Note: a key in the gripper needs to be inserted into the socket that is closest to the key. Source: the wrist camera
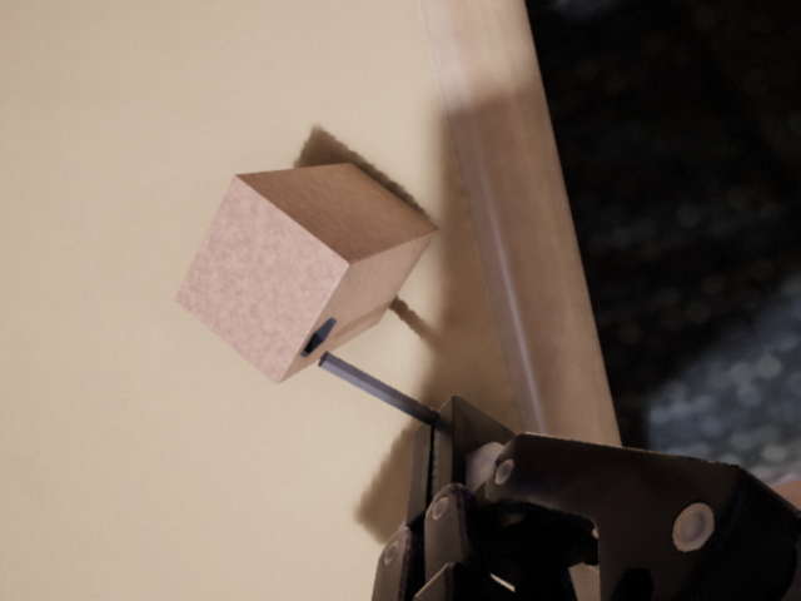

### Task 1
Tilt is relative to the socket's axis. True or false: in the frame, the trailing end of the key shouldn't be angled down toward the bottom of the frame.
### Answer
False
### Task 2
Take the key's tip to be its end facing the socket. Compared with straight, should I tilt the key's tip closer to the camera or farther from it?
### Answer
Farther from the camera.
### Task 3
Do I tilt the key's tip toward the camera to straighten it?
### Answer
No.
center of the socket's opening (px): (318, 337)
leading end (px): (323, 358)
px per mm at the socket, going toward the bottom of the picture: 4.4
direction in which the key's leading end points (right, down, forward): [-0.80, -0.49, -0.34]
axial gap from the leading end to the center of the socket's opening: 4 mm
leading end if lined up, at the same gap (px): (330, 347)
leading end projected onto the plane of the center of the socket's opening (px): (311, 349)
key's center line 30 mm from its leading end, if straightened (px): (424, 441)
